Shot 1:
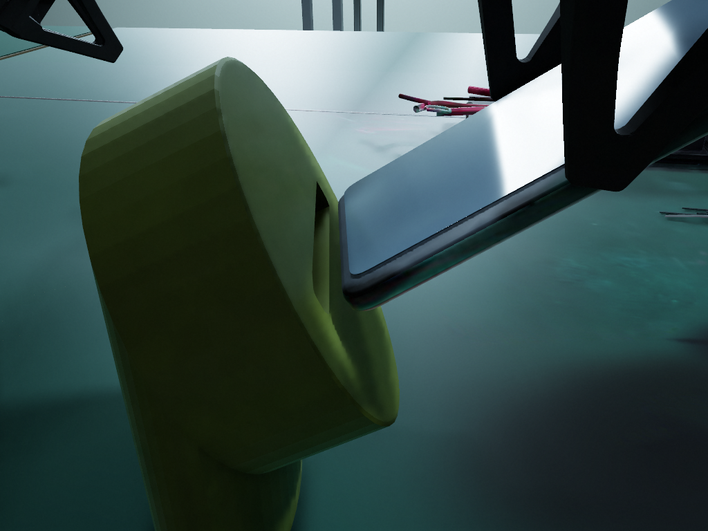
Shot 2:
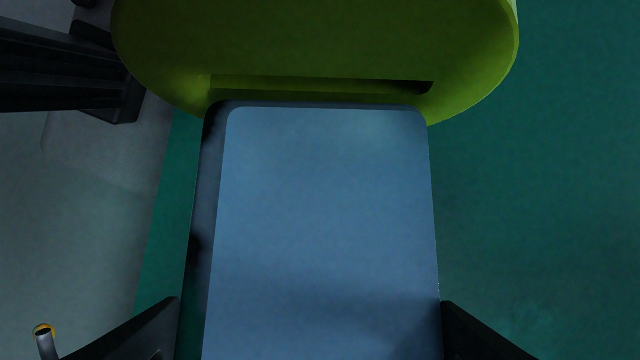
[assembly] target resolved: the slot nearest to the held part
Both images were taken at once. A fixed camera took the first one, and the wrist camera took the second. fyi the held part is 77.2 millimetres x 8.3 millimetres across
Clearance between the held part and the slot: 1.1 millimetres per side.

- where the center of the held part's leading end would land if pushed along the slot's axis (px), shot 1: [331, 254]
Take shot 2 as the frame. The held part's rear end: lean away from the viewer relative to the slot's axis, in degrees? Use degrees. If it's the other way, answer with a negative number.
-5
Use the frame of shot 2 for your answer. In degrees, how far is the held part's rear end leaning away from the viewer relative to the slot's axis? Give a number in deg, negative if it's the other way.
-5
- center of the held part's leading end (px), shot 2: [315, 104]
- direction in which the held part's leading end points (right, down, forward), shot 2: [0.02, -0.95, 0.31]
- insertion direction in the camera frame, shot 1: [-0.90, 0.39, 0.18]
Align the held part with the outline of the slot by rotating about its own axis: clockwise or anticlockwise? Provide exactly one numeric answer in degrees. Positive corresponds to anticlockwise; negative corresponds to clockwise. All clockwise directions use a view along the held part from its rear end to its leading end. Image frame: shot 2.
0
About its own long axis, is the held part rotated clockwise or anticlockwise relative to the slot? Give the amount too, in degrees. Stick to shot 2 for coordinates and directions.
0°
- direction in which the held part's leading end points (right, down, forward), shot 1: [-0.86, 0.47, 0.21]
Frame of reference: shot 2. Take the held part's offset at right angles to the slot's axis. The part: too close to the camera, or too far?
Too far
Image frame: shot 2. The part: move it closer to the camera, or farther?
Closer
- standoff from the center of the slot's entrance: 4.3 mm
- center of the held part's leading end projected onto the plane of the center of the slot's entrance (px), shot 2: [315, 93]
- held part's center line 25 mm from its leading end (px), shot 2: [313, 169]
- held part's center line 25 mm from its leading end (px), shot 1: [410, 212]
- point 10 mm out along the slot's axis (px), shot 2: [314, 111]
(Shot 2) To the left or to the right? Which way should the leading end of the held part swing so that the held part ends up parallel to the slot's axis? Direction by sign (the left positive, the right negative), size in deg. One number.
0
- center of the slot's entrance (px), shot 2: [315, 84]
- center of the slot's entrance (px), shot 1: [321, 238]
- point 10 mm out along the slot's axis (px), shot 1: [349, 226]
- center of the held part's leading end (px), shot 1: [342, 249]
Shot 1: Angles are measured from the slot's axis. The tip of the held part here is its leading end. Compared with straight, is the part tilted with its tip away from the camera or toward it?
It's tilted with its tip away from the camera.
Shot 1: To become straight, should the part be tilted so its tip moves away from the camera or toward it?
It should be tilted so its tip moves toward the camera.
